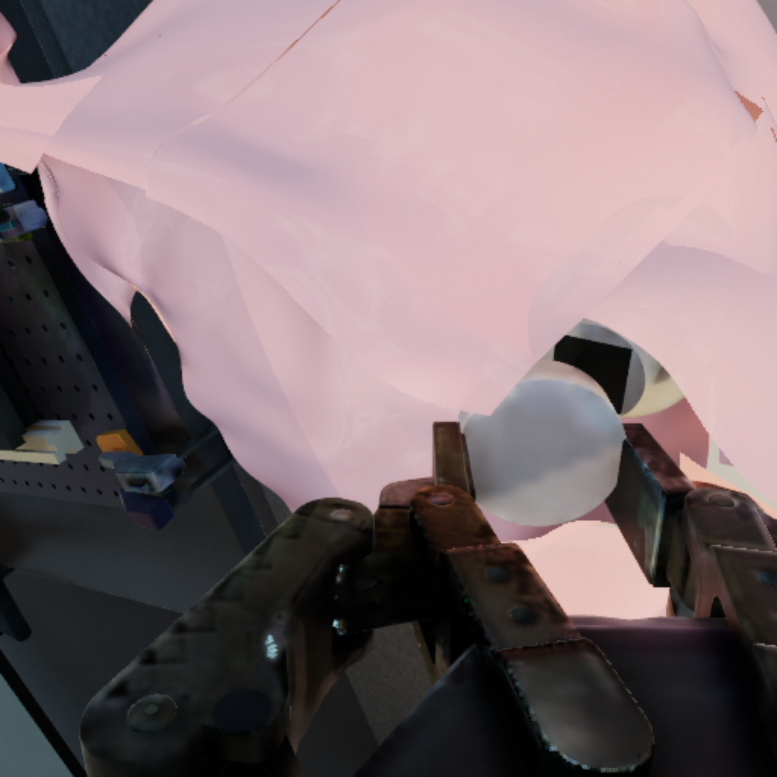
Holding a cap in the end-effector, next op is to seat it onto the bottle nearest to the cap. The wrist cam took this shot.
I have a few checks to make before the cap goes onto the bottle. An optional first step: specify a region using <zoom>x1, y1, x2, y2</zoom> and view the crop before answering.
<zoom>410, 270, 710, 570</zoom>
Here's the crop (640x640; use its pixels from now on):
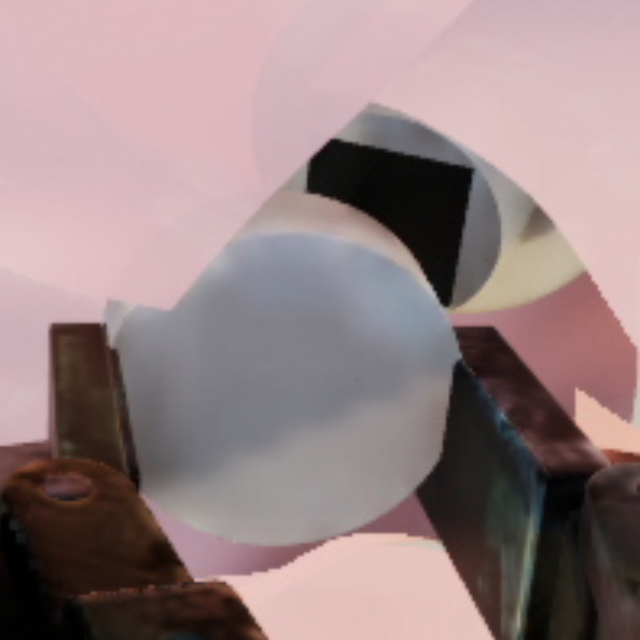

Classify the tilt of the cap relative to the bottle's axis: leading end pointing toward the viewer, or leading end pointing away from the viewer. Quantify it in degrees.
away, 19°

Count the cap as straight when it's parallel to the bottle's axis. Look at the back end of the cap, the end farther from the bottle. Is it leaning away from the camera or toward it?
Toward it

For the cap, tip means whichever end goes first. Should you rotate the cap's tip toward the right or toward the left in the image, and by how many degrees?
Toward the right, 21°

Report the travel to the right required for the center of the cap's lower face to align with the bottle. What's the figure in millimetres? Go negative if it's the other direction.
3.1

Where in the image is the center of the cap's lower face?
[266, 346]

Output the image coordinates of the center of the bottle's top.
[380, 221]

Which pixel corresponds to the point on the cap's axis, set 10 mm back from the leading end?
[277, 387]

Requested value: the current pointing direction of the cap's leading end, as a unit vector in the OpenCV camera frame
[0.08, -0.39, 0.92]

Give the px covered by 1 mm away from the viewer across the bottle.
6.6

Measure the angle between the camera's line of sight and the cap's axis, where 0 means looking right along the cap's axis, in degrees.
28°

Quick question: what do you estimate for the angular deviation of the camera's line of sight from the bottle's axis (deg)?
32°

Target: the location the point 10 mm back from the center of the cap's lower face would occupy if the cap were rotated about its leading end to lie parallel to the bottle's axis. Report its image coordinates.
[235, 392]
